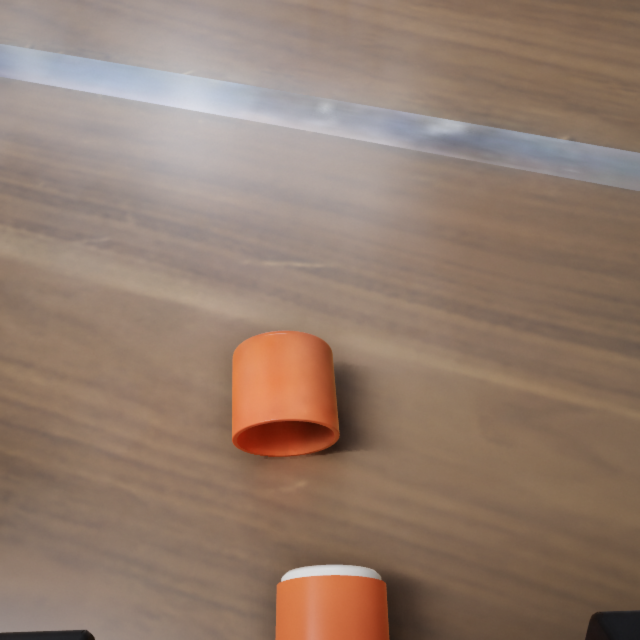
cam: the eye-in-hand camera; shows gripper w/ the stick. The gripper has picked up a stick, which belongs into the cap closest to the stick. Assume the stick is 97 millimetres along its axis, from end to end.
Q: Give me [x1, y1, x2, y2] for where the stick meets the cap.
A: [110, 260, 490, 640]
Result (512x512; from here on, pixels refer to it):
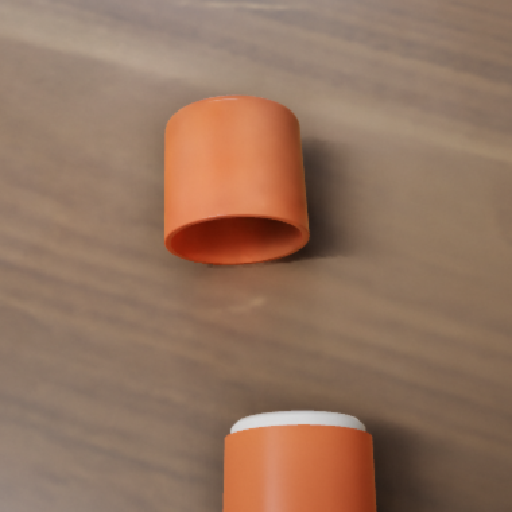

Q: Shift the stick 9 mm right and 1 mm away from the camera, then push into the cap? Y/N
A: No. That move goes the wrong way. Tilt the stick's back end 3 degrees right, pivoting on its leading end. Shift the stick 9 mm left and 1 mm away from the camera. Then slide it straight in.
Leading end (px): x=298, y=423
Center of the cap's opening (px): x=237, y=241
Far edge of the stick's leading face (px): x=297, y=435
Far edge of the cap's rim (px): x=239, y=263
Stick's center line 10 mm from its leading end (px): x=299, y=487
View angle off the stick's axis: 79 degrees
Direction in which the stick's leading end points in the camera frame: [-0.01, -0.85, 0.52]
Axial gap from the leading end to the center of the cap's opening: 33 mm
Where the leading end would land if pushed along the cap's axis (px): x=285, y=237
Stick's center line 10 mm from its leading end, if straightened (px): x=302, y=487
